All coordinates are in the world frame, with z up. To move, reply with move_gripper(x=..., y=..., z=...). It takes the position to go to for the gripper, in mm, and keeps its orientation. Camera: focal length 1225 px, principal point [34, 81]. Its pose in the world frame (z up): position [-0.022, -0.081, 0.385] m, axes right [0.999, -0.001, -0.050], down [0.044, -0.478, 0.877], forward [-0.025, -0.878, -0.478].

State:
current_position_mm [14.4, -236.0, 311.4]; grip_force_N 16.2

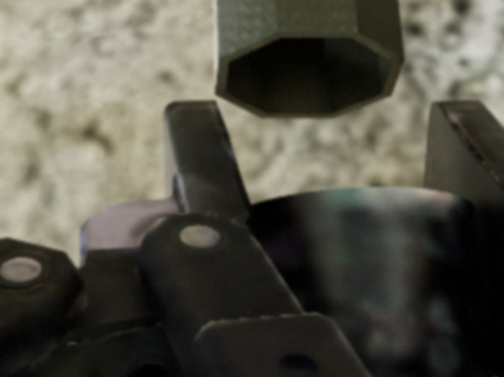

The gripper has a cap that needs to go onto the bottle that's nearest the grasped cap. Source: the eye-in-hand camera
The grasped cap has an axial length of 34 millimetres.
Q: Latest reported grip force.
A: 16.2 N

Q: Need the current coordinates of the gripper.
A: [14.4, -236.0, 311.4]

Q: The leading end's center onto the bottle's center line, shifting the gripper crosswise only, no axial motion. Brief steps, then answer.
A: Now at [14.4, -236.0, 311.4]
Move by [-3.9, 0.6, 0.0]
x: 14.4 - 3.9 = 10.5
y: -236.0 + 0.6 = -235.4
z: 311.4 + 0.0 = 311.4
=> move_gripper(x=10.5, y=-235.4, z=311.4)
